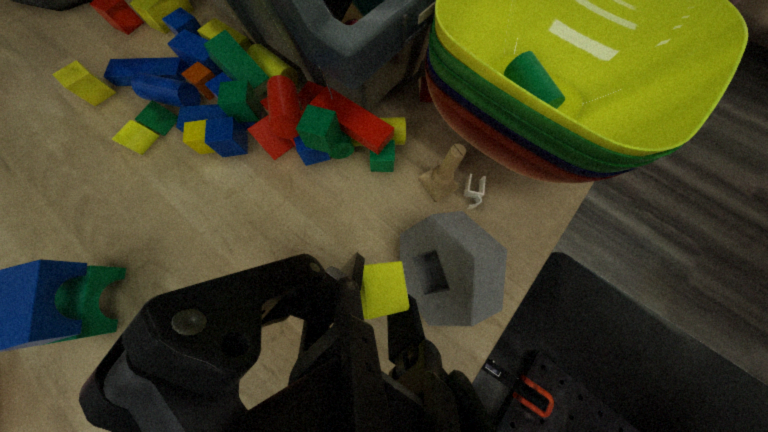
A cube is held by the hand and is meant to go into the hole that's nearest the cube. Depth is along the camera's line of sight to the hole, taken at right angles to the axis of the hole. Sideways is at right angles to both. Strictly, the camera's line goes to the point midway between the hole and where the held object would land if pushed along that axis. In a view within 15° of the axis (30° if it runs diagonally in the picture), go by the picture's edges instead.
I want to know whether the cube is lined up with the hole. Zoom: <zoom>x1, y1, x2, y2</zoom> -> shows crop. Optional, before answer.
<zoom>350, 220, 480, 350</zoom>
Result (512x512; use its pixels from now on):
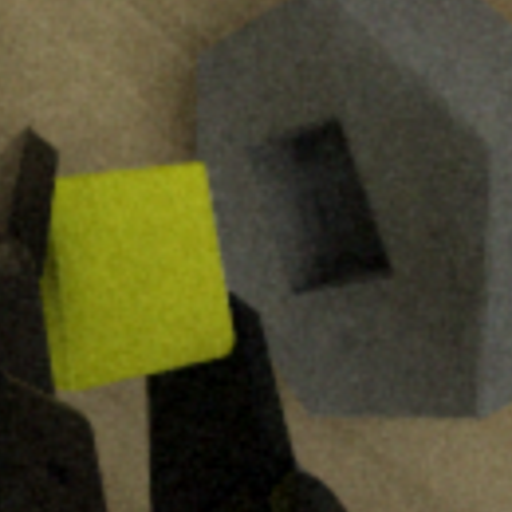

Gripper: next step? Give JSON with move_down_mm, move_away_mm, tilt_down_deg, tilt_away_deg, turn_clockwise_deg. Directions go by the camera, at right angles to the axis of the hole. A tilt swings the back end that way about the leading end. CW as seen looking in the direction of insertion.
{"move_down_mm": -2.0, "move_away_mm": -0.1, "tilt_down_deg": 6, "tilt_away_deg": 0, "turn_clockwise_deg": -4}

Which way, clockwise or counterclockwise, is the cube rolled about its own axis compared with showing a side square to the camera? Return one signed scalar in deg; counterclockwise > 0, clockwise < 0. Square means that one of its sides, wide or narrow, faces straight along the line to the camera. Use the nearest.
-1

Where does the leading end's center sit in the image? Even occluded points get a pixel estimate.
(175, 260)

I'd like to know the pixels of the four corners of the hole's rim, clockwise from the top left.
(245, 148), (336, 110), (394, 277), (292, 295)

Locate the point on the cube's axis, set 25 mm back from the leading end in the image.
(43, 282)

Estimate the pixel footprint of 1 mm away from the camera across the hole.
3.3

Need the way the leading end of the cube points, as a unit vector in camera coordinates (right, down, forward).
[0.87, 0.01, 0.49]

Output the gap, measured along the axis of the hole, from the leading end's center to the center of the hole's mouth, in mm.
33.2 mm

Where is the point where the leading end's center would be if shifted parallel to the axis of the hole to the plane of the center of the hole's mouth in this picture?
(316, 217)

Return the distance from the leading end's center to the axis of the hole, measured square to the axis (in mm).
2.0 mm

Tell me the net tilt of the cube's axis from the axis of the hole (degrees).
6°
